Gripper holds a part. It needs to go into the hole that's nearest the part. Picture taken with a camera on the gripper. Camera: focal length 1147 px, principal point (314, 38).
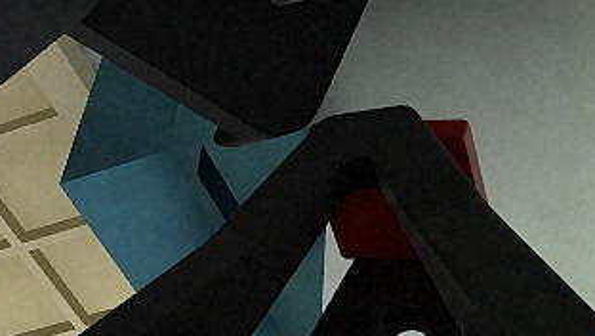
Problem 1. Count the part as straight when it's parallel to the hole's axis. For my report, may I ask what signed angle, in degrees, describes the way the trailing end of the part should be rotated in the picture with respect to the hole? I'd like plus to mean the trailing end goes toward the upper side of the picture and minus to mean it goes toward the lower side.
+15°

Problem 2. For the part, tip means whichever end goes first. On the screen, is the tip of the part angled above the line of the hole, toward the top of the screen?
Yes

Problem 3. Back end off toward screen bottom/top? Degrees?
Toward screen bottom, 15°

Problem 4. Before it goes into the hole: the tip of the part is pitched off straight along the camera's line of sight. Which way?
Away from the lens

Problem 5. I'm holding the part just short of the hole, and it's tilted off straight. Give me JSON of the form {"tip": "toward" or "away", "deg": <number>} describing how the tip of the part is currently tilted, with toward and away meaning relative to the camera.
{"tip": "away", "deg": 6}

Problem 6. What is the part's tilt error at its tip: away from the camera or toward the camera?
The tip is off by 6° away from the camera.

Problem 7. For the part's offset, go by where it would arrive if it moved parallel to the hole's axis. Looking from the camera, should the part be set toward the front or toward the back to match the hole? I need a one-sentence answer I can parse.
It should be set toward the back.

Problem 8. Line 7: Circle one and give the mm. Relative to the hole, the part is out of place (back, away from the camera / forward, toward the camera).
Forward, toward the camera, 4.1 mm

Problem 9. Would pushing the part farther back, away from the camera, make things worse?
No

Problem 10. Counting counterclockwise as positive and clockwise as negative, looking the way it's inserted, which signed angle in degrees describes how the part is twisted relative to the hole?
-2°

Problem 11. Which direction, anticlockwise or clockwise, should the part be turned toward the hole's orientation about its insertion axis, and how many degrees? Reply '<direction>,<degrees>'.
anticlockwise,2
